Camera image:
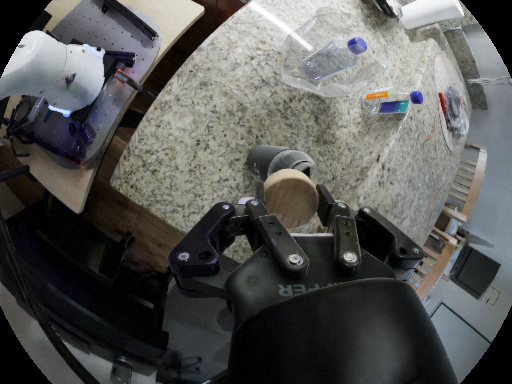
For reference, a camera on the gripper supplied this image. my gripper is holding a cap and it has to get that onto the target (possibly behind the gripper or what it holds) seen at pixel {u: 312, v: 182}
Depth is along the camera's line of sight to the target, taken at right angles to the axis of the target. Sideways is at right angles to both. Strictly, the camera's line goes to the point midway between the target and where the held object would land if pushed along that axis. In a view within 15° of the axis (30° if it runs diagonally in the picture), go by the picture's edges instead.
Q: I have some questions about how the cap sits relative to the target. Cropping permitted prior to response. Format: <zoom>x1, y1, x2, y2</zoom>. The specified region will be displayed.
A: <zoom>200, 130, 360, 290</zoom>
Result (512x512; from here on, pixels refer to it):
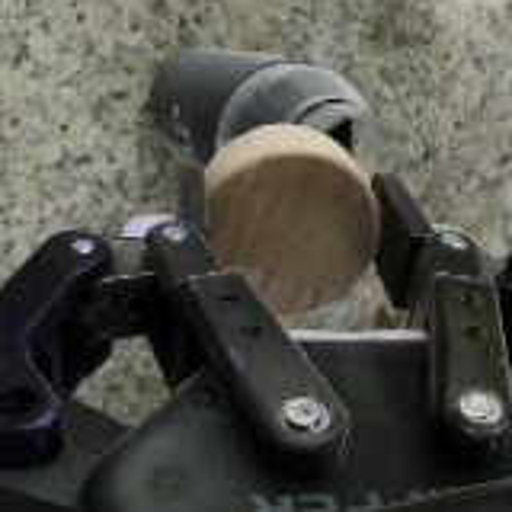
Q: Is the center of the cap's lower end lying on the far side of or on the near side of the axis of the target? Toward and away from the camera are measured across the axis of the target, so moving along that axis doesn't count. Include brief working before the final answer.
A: Leading end at (279,204), target at (359,169)
Gap along the axis ≈ 29.2 mm
Pushed straight on, it lands at (247,180)
Its miss has a component of 92.6 px to the near side
Scale that way ≈ 2.54 px/mm
Offset = 92.6 / 2.54 = 36.5 mm
Answer: Near side
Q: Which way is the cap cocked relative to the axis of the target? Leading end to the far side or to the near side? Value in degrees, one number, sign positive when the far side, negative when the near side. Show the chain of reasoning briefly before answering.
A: Leading end at (279,204)
20 mm back along its center line: (289,234)
If it were straight, that would be at (307,224)
The difference has a component of 9.6 px to the near side
At about 3.27 px/mm, that's 9.6 / 3.27 = 2.9 mm
Its rear end leans asin(2.9 / 20) = 8° that way, so its leading end points to the far side
Answer: 8
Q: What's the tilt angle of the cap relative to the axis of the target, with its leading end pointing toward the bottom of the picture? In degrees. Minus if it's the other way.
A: -13
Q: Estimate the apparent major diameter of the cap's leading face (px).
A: 167
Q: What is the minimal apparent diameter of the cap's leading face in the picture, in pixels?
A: 152
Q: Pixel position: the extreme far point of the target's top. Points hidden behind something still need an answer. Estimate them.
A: (400,193)
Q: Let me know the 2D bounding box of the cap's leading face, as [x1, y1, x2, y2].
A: [195, 122, 361, 277]
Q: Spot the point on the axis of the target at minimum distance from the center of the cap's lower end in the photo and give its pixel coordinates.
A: (402,189)
